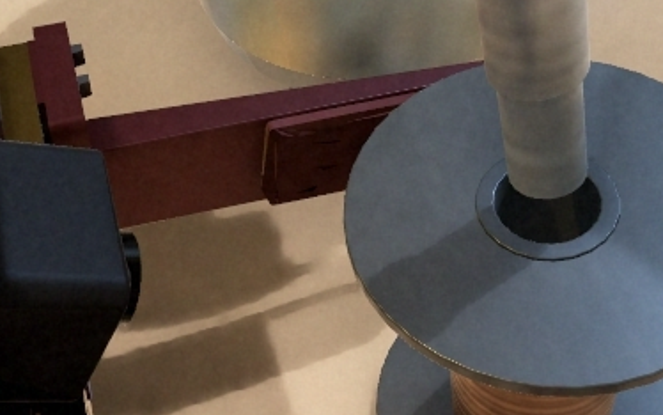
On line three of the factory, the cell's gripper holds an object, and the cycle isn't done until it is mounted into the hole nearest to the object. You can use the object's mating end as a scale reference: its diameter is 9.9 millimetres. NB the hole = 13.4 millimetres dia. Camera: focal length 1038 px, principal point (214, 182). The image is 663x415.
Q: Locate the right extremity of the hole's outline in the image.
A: (600, 205)
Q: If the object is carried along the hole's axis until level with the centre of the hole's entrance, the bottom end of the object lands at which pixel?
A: (545, 201)
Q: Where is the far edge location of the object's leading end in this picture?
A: (550, 149)
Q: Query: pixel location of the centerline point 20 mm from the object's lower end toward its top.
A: (536, 60)
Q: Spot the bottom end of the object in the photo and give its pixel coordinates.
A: (547, 176)
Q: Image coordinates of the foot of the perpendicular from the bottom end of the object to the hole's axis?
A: (548, 175)
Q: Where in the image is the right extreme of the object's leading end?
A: (588, 176)
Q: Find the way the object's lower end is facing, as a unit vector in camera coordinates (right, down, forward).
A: [0.28, 0.68, 0.67]
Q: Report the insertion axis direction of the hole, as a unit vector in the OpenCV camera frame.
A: [0.20, 0.61, 0.77]
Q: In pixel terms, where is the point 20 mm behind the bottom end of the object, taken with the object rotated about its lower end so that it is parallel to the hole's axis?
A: (556, 71)
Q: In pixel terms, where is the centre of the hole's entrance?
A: (546, 201)
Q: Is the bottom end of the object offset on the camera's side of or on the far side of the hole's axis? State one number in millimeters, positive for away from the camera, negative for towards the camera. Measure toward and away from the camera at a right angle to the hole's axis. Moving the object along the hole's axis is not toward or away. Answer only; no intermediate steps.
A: -0.1
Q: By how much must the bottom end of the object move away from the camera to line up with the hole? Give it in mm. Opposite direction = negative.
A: 0.1
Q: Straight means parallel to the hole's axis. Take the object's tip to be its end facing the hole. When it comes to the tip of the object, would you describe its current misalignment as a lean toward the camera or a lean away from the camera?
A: Toward
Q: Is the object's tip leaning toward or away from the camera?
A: It's leaning toward the camera.
